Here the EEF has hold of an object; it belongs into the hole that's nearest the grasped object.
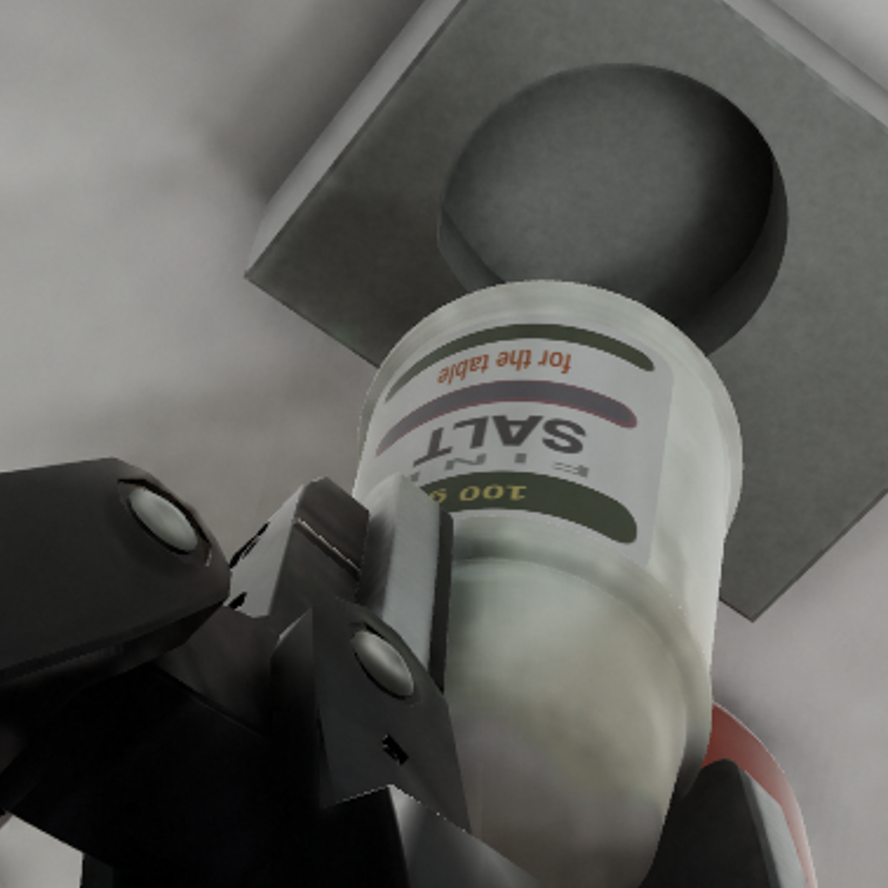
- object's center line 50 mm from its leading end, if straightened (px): x=558, y=725
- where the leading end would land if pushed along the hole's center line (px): x=544, y=324
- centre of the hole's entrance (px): x=611, y=230
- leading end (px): x=548, y=451

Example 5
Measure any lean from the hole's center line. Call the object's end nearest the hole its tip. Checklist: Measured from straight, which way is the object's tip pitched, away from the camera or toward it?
The tip is pitched 2° away from the camera.

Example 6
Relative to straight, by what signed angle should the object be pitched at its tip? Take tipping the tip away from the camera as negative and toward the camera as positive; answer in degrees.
+2°

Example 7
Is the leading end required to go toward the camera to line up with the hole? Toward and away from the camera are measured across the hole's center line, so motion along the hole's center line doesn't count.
yes

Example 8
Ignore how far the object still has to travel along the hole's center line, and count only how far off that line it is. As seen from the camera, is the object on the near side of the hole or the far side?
far
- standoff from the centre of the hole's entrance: 33.3 mm
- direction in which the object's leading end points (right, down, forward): [0.16, -0.41, 0.90]

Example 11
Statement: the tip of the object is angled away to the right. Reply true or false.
true

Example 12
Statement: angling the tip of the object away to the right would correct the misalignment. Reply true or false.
false
